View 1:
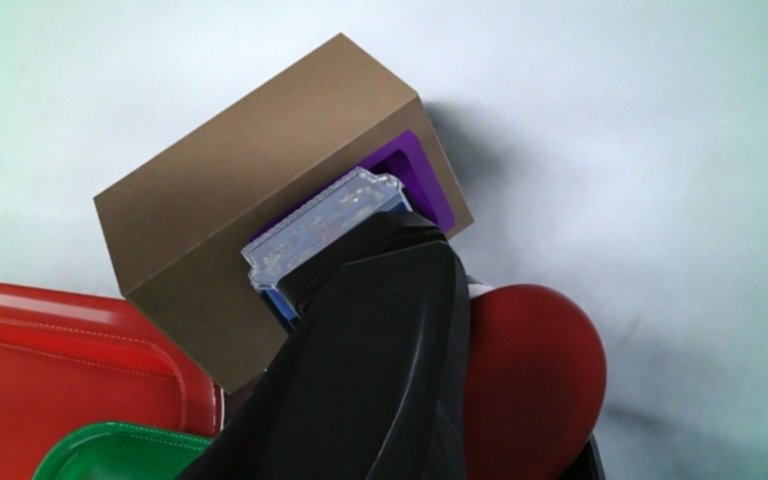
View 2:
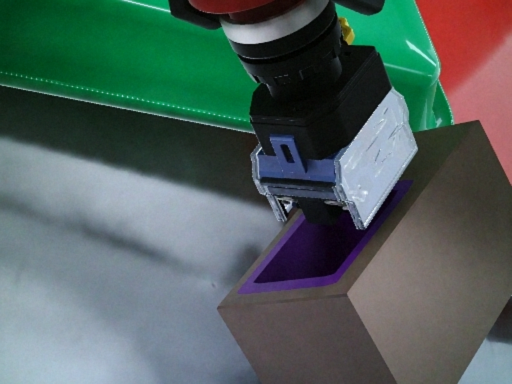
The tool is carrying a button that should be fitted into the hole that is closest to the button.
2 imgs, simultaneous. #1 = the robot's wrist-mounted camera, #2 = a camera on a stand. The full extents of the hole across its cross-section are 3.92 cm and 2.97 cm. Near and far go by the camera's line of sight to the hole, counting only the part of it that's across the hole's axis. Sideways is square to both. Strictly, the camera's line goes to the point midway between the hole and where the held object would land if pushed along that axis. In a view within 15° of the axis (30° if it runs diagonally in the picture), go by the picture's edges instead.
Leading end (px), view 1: [330, 253]
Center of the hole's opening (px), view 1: [359, 231]
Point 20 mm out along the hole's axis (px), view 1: [394, 275]
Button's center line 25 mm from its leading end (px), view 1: [375, 293]
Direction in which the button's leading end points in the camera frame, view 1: [-0.43, -0.31, 0.85]
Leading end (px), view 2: [348, 185]
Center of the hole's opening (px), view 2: [326, 236]
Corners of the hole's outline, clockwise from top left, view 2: [319, 201], [401, 188], [335, 275], [250, 284]
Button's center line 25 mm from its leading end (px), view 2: [318, 112]
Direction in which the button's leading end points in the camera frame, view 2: [0.35, 0.75, 0.55]
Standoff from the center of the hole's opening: 9.3 mm
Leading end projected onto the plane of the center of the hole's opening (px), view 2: [363, 213]
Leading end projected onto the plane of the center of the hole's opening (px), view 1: [315, 232]
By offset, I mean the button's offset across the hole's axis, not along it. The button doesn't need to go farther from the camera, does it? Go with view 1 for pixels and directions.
Yes, it does.
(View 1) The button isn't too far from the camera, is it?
No, it isn't.
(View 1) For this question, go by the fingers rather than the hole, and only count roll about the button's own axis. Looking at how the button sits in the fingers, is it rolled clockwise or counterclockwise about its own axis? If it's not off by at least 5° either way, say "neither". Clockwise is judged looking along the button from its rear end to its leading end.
Clockwise
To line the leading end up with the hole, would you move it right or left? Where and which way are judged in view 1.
Right
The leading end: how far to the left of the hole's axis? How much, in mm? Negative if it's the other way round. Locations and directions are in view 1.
8.8
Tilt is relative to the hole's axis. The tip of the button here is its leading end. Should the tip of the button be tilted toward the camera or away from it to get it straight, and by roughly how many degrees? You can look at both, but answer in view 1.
Toward the camera, 12°
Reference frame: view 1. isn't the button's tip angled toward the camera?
no
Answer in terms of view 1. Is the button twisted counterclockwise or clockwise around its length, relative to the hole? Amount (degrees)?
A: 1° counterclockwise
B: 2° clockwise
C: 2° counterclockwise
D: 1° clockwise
B
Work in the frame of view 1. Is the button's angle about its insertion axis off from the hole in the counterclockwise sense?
No.
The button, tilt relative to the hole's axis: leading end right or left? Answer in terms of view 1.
Left
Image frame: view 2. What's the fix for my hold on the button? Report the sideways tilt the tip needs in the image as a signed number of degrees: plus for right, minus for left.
5°
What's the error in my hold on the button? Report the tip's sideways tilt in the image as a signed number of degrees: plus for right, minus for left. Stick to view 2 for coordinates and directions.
-5°
